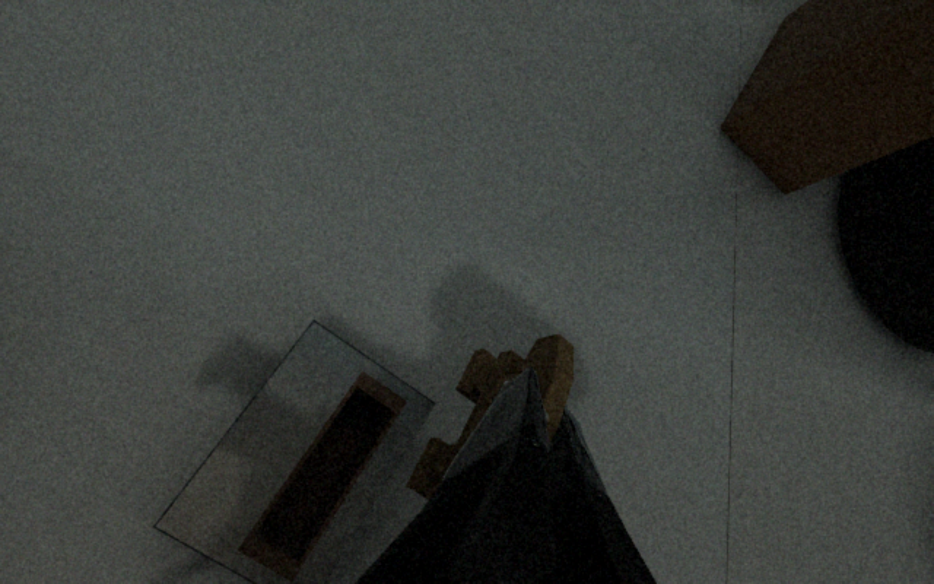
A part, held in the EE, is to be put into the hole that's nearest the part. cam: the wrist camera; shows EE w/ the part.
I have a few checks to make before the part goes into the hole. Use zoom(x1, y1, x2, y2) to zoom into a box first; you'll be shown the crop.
zoom(180, 14, 750, 584)
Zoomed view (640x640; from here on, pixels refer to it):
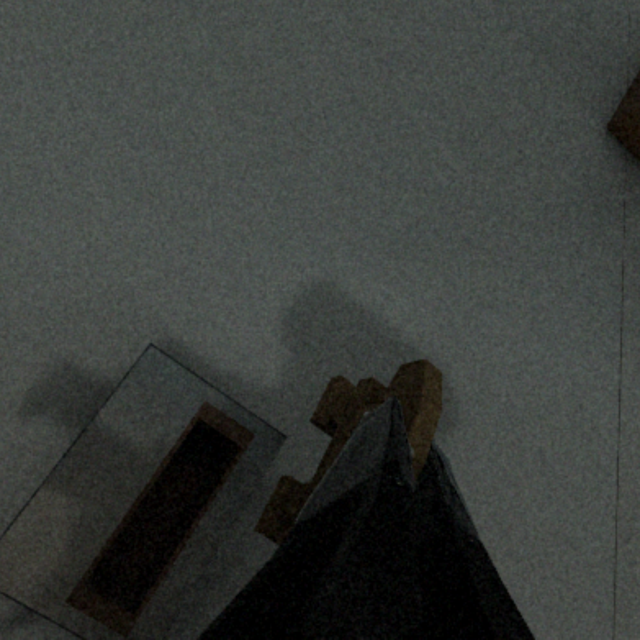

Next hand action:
Swing the part's tail end 10 deg left and 3 deg down in the image, pivoting on its leading end. Move the part 35.4 mm left and 14.6 mm down in the image. Then push it straight in.

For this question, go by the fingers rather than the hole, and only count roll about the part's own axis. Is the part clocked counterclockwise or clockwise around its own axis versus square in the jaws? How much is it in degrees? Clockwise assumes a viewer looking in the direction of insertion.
1 deg clockwise

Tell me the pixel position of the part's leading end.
(311,458)

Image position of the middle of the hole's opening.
(168,511)

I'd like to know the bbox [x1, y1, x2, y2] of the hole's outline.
[83, 418, 241, 615]

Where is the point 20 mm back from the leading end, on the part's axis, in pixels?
(351,457)

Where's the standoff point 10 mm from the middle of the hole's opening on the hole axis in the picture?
(170,517)

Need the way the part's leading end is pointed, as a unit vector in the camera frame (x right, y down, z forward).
[-0.50, 0.23, 0.83]

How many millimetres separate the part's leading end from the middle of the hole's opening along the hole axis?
Hard to tell from nearly end-on: probably 9 to 26 mm. A look from the side would help.

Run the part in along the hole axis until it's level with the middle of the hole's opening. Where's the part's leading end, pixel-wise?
(291,454)
